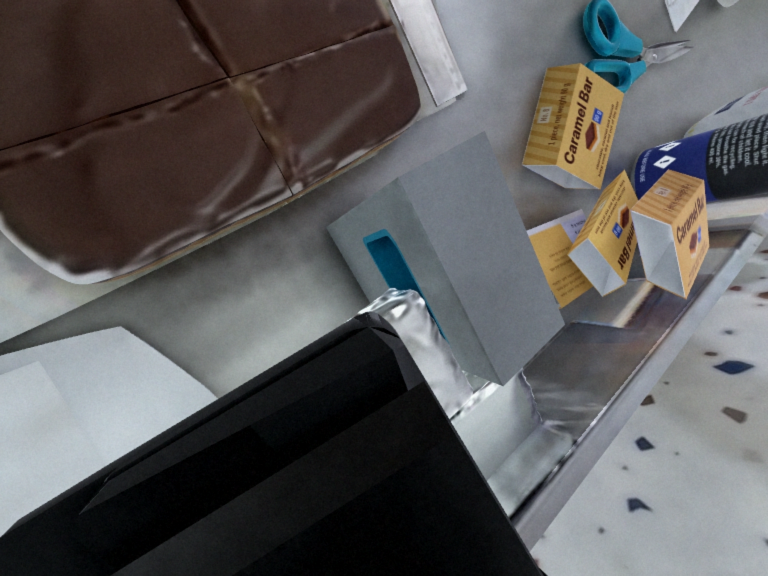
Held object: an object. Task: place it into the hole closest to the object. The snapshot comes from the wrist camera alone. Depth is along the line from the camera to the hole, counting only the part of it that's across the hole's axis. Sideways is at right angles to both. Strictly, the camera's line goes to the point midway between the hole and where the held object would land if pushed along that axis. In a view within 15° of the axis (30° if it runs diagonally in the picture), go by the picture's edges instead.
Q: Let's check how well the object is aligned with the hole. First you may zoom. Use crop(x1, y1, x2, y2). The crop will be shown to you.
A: crop(250, 180, 640, 570)
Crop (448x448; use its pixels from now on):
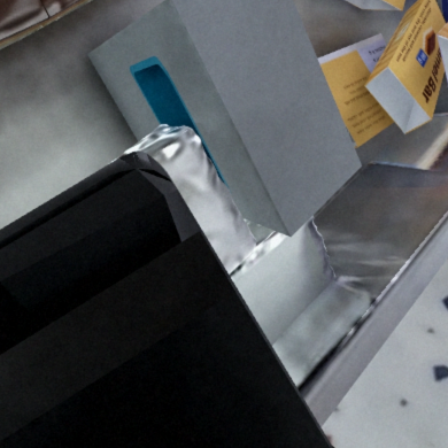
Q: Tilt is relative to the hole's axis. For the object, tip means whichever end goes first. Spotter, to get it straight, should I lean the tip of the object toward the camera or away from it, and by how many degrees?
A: Away from the camera, 2°
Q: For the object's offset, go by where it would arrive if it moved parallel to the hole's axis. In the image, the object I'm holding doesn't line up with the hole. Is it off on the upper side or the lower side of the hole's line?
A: lower
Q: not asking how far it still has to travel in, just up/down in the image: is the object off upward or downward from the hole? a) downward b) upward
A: a
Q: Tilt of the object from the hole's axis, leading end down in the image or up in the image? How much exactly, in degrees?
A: 0 degrees
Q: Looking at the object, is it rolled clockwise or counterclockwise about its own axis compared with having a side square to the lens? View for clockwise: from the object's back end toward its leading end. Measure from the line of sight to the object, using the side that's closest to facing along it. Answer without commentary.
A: clockwise
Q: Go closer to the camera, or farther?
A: Farther.
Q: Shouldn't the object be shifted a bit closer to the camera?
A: No
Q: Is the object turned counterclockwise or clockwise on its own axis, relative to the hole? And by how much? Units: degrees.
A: clockwise, 1 degree
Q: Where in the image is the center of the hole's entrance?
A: (178, 129)
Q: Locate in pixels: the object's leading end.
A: (213, 180)
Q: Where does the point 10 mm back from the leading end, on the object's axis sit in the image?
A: (194, 196)
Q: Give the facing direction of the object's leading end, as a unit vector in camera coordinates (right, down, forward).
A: [0.78, -0.55, 0.31]
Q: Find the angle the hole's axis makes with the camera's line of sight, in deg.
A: 67 degrees
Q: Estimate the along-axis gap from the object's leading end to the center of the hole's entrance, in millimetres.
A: 5.0 mm
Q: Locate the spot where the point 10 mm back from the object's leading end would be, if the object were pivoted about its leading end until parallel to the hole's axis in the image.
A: (194, 196)
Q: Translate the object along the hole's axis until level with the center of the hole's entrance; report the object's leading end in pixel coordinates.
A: (222, 173)
